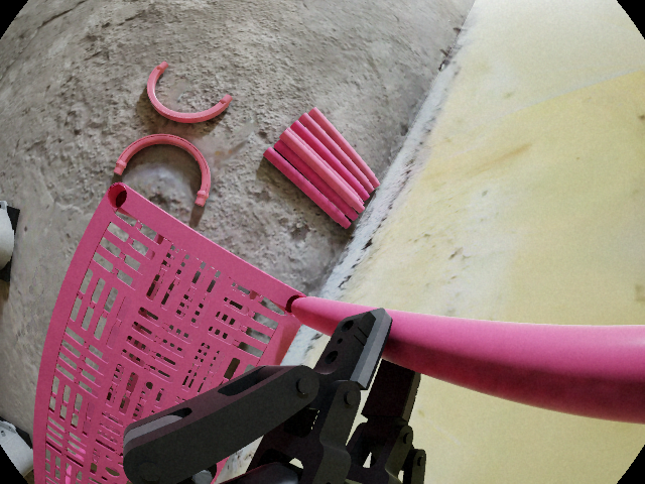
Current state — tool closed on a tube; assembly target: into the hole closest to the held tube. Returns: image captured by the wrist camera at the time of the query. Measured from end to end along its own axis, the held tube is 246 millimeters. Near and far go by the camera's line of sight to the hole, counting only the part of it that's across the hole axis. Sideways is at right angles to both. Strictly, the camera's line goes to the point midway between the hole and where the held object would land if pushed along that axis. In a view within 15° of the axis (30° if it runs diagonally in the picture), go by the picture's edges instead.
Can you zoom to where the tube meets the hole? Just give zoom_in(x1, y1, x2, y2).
zoom_in(240, 260, 350, 370)
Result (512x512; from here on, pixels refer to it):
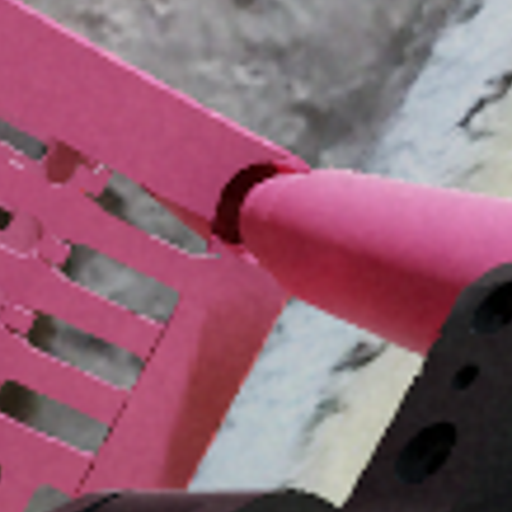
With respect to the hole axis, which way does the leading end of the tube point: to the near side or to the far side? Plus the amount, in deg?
0.7° to the near side
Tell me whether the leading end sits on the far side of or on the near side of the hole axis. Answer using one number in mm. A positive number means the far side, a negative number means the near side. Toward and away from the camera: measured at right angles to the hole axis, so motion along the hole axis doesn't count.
+1
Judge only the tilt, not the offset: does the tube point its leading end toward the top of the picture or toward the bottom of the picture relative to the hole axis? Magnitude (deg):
4.4° down
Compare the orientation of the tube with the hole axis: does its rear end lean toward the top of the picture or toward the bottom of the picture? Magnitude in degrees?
4.4° up
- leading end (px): (282, 222)
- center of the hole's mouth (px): (266, 213)
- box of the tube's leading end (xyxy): [238, 176, 324, 267]
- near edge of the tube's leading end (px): (244, 199)
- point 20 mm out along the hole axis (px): (296, 231)
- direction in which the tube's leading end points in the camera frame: [-0.42, 0.12, 0.90]
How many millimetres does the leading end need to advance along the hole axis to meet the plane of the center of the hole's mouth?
Can't tell exactly at this size: roughly 0 to 14 mm. A closer look would help.
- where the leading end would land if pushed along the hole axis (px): (269, 214)
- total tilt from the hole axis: 4.5°
